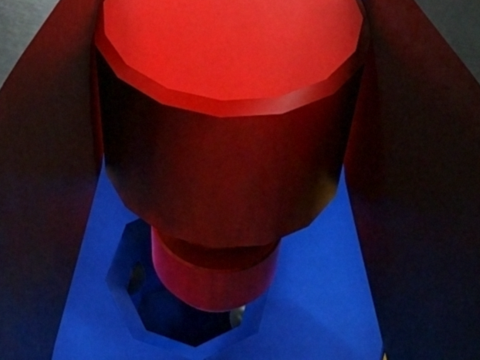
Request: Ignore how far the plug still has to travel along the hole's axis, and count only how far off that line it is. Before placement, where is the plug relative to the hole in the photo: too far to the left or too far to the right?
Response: It's too far to the right.

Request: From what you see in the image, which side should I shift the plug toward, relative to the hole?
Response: The left

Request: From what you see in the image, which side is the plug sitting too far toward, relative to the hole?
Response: The right

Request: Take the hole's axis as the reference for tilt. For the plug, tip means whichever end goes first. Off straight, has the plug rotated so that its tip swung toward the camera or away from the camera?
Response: Toward the camera

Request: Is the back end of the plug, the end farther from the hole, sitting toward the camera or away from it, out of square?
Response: Away from it

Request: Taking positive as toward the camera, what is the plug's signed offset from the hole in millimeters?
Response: +2 mm

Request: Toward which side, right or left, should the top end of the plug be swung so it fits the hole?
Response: right
